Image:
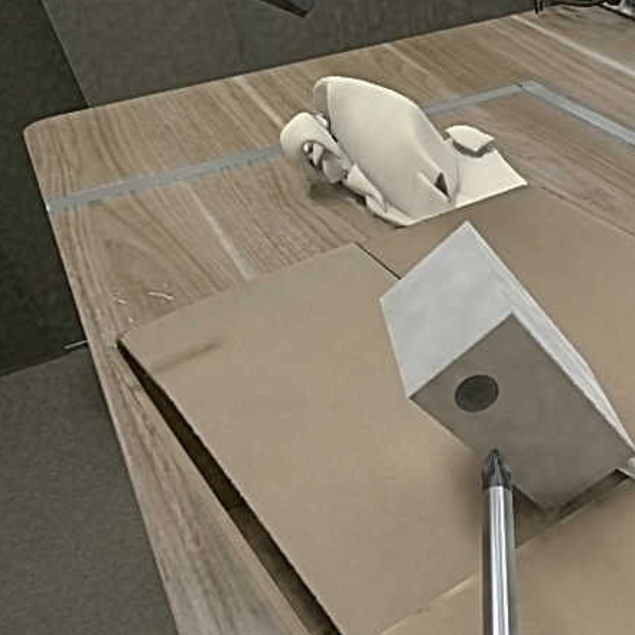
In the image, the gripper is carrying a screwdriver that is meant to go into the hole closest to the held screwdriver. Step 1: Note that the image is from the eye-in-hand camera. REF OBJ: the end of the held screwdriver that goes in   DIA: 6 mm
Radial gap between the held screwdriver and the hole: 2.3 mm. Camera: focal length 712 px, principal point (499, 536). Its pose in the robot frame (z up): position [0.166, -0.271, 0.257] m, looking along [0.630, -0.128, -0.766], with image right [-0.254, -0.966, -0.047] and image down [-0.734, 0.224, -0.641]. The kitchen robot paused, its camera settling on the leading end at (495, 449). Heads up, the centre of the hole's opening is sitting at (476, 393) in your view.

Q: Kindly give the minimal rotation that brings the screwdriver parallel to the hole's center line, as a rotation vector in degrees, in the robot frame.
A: [0, -1, 13]
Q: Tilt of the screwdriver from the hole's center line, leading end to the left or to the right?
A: Right
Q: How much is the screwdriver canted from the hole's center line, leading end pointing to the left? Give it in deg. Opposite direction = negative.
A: -12.8
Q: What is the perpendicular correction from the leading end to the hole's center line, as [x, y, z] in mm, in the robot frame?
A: [0.0, -0.6, -0.5]
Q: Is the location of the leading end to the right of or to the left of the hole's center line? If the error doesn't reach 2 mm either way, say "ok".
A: ok
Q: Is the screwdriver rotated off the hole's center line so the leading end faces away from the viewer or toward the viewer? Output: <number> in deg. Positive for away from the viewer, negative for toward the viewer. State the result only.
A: 4.4
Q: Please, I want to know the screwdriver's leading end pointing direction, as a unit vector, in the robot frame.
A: [0.97, -0.23, -0.02]
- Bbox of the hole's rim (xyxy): [454, 374, 498, 412]
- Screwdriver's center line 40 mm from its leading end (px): (499, 604)
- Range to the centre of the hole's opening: 16.6 cm
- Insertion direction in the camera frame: [-0.25, -0.73, 0.63]
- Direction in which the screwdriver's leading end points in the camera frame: [-0.02, -0.75, 0.66]
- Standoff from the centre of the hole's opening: 20 mm
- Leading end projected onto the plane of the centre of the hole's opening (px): (474, 392)
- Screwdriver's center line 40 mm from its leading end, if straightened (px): (552, 599)
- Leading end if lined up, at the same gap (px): (498, 450)
